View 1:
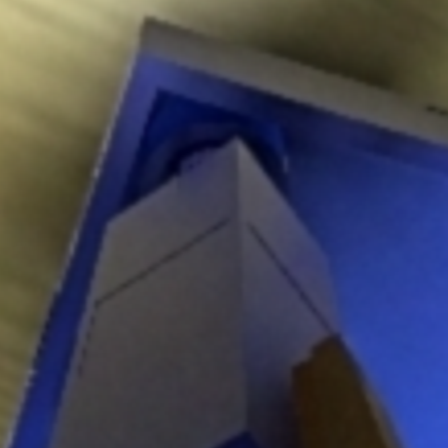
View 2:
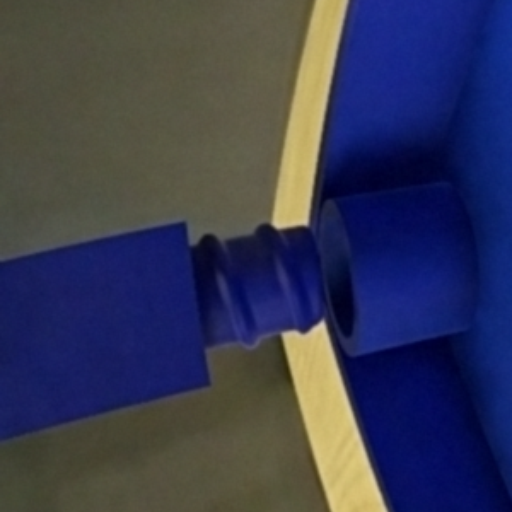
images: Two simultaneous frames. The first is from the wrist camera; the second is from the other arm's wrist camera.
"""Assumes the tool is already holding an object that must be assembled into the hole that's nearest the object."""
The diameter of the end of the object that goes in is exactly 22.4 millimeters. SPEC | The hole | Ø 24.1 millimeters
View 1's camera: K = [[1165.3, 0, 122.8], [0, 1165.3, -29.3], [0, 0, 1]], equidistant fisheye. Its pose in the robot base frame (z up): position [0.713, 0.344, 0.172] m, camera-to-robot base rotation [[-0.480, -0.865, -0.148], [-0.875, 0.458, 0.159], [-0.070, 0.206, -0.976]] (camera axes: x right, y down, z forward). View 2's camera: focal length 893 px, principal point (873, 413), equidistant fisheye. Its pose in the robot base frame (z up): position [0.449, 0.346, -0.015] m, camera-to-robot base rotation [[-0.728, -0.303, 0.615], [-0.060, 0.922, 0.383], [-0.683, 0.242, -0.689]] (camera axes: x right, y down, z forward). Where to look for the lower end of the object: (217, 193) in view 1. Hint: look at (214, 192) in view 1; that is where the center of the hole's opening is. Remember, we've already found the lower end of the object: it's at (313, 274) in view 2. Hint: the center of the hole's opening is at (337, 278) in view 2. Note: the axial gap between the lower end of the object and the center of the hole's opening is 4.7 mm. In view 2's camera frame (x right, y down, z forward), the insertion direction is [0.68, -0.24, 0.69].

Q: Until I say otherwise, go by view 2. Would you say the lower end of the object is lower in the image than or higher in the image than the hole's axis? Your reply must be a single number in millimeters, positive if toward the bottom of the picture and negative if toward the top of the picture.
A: -1.6
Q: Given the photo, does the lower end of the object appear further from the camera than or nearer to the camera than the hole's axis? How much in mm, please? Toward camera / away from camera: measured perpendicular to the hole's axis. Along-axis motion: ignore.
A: 1.0 mm further
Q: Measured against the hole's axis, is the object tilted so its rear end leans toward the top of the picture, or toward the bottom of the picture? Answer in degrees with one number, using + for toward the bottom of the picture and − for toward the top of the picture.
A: -1
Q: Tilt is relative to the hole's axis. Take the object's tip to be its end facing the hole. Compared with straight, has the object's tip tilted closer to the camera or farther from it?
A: Closer to the camera.
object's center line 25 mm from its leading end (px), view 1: (216, 240)
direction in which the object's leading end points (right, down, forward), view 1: [0.08, -0.17, 0.98]
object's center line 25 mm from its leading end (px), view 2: (195, 299)
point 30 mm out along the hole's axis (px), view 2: (196, 309)
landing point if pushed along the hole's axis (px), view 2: (335, 270)
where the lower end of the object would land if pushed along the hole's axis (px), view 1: (217, 184)
